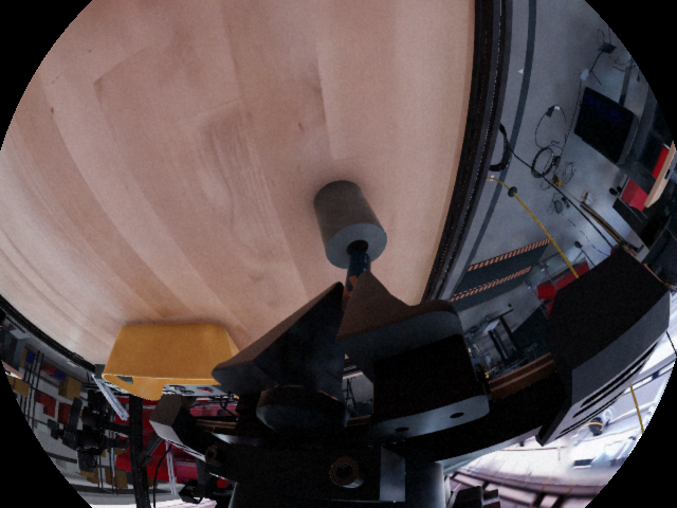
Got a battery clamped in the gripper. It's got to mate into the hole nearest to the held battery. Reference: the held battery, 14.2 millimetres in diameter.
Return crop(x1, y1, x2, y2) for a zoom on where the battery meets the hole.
crop(300, 210, 410, 320)
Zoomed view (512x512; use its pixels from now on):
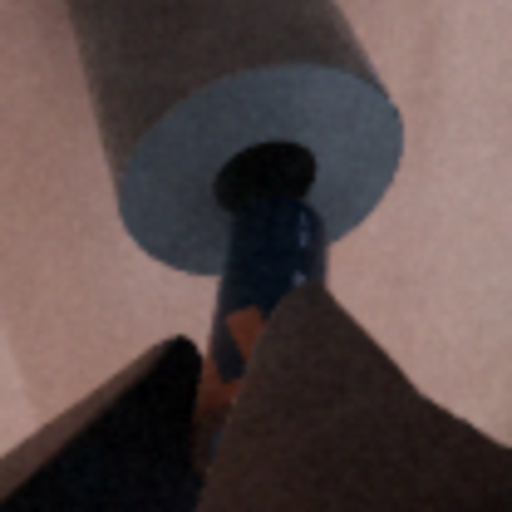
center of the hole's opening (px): [265, 180]
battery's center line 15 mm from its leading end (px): [272, 292]
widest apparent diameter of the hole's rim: 108 px
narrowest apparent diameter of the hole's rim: 71 px
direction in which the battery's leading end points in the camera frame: [0.13, -0.43, 0.89]
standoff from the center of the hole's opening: 4 mm
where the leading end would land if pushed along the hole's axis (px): [269, 217]
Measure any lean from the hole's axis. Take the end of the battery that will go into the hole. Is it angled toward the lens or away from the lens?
Away from the lens
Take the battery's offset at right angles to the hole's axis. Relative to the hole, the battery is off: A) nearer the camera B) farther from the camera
B
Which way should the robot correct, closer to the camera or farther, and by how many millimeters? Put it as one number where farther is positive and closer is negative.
-8 mm
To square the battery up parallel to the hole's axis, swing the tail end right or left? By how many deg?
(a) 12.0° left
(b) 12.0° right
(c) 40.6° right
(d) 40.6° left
b
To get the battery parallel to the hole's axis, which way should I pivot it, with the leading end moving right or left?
left
